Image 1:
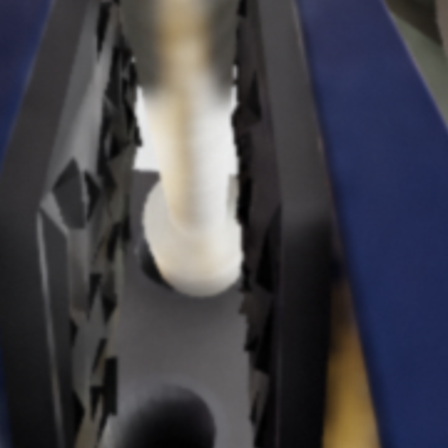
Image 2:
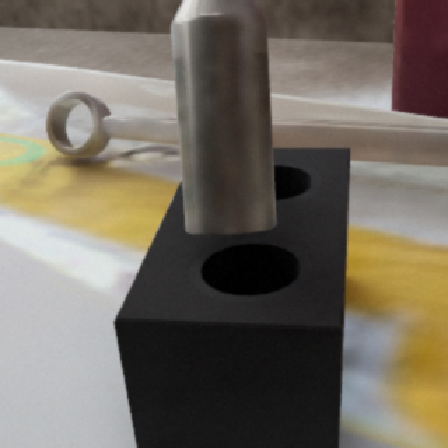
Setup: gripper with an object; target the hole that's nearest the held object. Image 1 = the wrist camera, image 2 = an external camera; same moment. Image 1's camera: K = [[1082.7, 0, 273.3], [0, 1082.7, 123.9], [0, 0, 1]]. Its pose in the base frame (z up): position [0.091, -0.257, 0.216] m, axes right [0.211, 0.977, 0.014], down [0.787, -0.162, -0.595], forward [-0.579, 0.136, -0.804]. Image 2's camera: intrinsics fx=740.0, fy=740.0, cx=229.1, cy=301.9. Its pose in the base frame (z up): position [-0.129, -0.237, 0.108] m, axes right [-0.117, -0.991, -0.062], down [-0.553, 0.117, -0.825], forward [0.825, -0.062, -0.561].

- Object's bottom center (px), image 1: (201, 251)
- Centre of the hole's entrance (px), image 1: (184, 247)
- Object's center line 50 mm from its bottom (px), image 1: (193, 201)
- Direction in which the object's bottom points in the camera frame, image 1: [-0.04, 0.25, 0.97]
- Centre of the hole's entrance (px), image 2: (250, 268)
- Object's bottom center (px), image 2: (231, 229)
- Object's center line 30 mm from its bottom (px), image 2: (222, 59)
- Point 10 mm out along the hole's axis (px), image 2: (248, 219)
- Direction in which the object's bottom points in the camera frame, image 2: [0.05, 0.98, 0.21]
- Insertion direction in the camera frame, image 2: [0.06, 0.83, 0.56]
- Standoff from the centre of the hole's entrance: 5.8 mm
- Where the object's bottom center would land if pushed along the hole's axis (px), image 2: (232, 256)
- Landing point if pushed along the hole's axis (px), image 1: (202, 266)
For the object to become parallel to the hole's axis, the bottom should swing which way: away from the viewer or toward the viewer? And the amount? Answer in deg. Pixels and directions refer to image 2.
Away, 22 degrees
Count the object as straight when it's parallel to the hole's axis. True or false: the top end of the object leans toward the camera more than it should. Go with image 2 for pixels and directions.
False
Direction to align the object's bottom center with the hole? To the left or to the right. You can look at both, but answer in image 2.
Right
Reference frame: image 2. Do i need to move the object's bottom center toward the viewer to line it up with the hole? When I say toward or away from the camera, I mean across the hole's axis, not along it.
Yes
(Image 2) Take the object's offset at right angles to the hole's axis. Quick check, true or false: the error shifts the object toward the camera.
False
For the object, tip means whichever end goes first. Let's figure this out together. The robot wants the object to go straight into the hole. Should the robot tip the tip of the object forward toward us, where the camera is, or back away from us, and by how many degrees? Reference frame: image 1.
Forward toward us, 22 degrees.
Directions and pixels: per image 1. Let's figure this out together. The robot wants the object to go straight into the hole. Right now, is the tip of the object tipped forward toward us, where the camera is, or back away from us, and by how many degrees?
Back away from us, 22 degrees.
